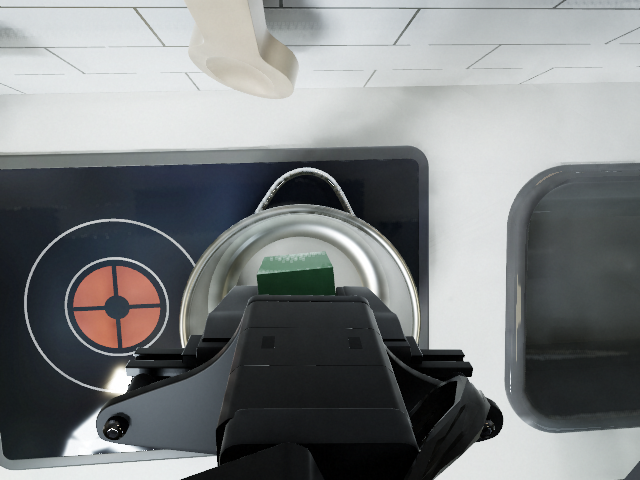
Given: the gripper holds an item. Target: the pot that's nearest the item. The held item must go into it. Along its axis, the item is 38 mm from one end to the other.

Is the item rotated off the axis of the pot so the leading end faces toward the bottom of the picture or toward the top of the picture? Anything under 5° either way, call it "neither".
neither

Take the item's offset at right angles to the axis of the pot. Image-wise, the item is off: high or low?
High

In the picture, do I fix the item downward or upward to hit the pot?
Fix it downward in the picture.

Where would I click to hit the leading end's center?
(298, 295)

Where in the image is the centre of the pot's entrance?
(302, 325)

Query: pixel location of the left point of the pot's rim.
(185, 328)

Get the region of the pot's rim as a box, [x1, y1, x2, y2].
[185, 211, 415, 434]

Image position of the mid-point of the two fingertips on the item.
(300, 307)

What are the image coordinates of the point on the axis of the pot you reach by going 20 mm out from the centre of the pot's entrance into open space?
(304, 339)

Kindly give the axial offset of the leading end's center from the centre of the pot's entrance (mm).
28.7
